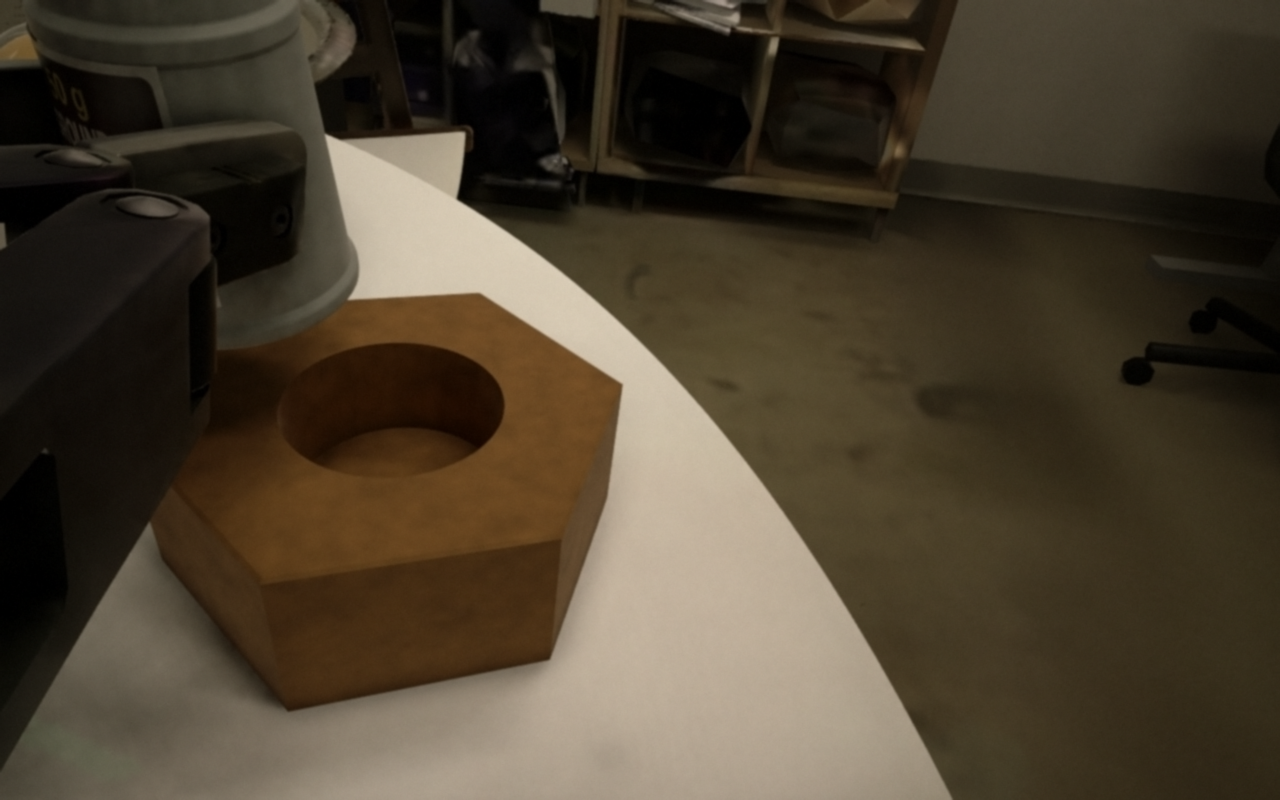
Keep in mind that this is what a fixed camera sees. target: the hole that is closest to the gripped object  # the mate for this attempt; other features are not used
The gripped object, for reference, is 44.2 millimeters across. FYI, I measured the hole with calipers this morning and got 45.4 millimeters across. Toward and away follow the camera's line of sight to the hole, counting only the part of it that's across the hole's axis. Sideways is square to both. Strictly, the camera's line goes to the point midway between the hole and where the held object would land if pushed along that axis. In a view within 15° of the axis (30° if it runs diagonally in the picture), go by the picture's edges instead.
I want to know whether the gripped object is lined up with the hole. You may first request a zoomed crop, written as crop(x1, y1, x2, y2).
crop(0, 0, 780, 780)
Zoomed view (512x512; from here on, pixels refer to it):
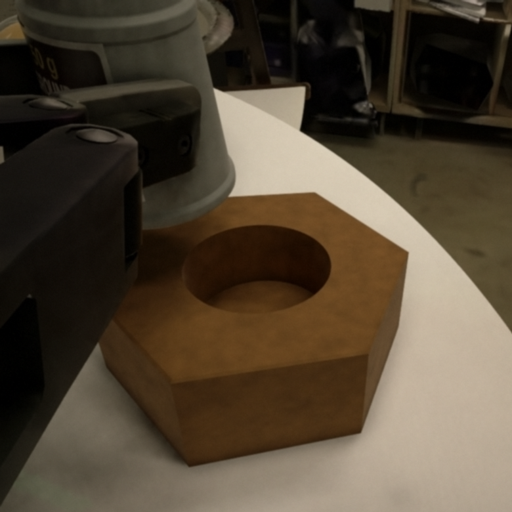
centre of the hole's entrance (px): x=259, y=264
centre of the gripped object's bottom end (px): x=157, y=184
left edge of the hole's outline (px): x=181, y=273
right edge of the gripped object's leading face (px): x=236, y=176
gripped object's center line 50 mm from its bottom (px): x=113, y=6
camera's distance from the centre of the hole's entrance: 18.3 cm
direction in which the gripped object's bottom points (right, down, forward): [-0.11, 0.74, 0.67]
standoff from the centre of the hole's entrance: 2.36 cm
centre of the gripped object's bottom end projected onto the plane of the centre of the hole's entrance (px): x=169, y=248
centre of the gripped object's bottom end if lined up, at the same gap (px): x=254, y=201
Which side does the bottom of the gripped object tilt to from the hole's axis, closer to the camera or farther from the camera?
farther
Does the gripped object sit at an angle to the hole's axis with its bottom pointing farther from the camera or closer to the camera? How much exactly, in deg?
farther, 4°
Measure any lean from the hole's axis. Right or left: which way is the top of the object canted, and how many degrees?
Left, 2 degrees
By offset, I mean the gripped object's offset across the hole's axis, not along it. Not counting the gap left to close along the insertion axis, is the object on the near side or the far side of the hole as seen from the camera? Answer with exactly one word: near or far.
far
